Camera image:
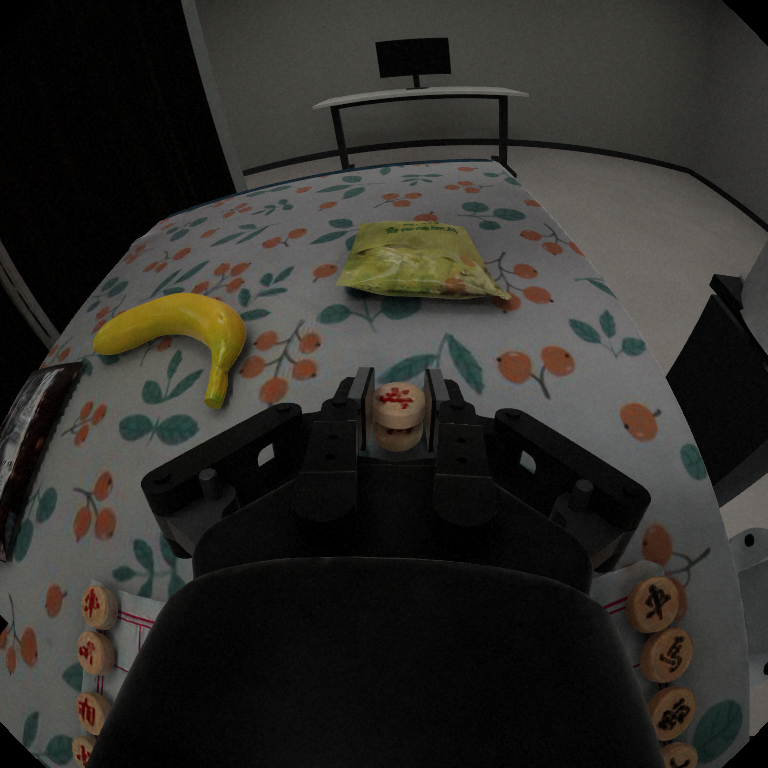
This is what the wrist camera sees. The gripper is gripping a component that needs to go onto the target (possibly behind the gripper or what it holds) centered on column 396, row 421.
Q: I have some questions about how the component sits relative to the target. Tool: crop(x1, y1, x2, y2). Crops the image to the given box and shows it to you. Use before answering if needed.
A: crop(350, 380, 450, 480)
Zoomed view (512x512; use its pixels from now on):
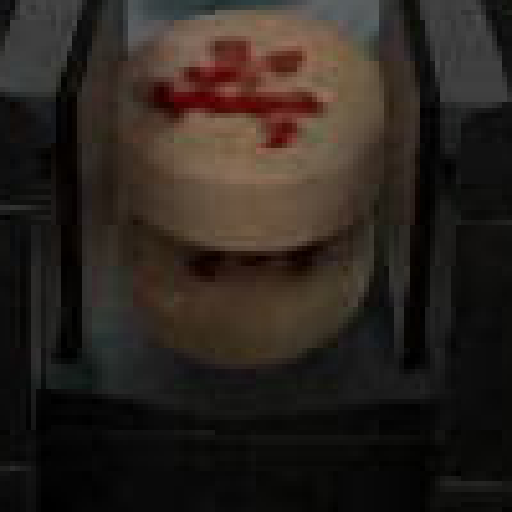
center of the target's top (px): (240, 211)
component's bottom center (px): (249, 169)
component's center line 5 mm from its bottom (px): (250, 124)
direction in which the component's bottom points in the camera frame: [0.01, 0.83, 0.56]
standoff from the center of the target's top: 10.0 mm
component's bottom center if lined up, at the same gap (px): (230, 150)
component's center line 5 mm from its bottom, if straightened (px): (244, 136)
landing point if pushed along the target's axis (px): (258, 229)
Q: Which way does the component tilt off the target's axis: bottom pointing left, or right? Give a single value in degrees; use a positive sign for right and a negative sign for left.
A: -8
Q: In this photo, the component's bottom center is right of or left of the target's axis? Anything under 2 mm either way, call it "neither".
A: neither
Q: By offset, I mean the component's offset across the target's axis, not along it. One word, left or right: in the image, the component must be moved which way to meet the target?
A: left
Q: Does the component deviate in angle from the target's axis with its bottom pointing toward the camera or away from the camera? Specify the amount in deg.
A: toward, 15°
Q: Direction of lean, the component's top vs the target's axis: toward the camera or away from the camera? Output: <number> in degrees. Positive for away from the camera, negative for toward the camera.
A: +15
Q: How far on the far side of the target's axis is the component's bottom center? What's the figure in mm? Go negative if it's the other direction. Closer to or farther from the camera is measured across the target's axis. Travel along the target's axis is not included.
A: -2.3
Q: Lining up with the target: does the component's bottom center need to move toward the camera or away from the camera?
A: away
